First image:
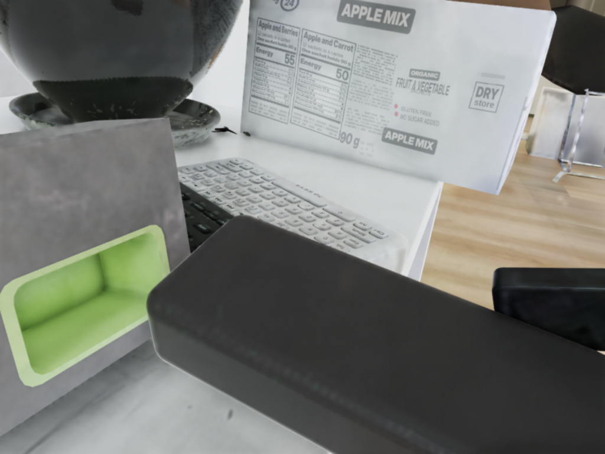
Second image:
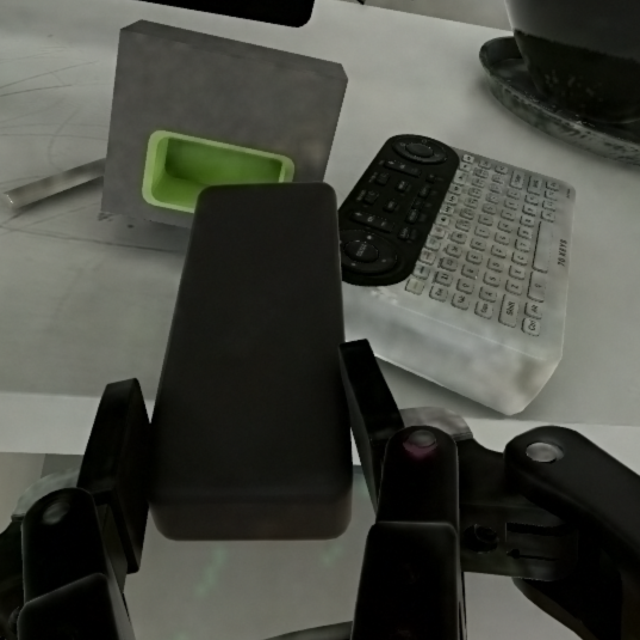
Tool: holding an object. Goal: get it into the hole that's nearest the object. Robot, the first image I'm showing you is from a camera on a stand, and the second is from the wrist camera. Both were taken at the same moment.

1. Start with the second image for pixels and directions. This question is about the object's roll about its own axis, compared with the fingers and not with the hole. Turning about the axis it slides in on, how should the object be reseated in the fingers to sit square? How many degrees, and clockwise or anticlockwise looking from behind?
3 degrees anticlockwise
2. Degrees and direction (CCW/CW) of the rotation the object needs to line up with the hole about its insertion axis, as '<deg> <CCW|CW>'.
15 CW
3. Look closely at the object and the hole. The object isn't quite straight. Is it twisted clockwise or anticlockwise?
anticlockwise
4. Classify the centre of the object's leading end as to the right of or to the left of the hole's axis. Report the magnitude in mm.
right, 19 mm
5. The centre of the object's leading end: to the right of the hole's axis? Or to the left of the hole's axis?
right
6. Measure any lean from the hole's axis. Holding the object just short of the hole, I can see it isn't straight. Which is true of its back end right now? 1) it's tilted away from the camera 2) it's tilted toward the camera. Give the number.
1
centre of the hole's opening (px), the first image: [101, 296]
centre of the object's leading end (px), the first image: [194, 276]
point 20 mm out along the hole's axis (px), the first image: [154, 307]
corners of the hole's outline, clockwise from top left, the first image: [9, 288], [154, 229], [167, 302], [34, 381]
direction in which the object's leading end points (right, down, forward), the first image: [-0.88, -0.34, 0.34]
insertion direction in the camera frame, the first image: [-0.87, -0.08, 0.49]
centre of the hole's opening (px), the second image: [217, 180]
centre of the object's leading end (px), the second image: [269, 207]
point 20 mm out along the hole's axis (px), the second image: [211, 199]
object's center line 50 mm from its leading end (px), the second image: [261, 316]
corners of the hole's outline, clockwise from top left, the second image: [158, 134], [287, 161], [273, 224], [149, 199]
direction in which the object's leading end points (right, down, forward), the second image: [0.03, -0.66, 0.75]
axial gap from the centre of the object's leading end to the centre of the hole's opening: 17 mm
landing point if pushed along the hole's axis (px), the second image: [270, 190]
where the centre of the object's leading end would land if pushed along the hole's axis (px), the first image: [152, 269]
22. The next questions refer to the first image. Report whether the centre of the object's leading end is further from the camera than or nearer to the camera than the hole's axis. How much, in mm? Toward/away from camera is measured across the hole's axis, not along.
further, 16 mm
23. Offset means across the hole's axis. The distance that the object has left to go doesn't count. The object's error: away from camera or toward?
Away from the camera.
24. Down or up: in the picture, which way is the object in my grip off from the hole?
up
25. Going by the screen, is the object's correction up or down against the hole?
The correction is down on the screen.
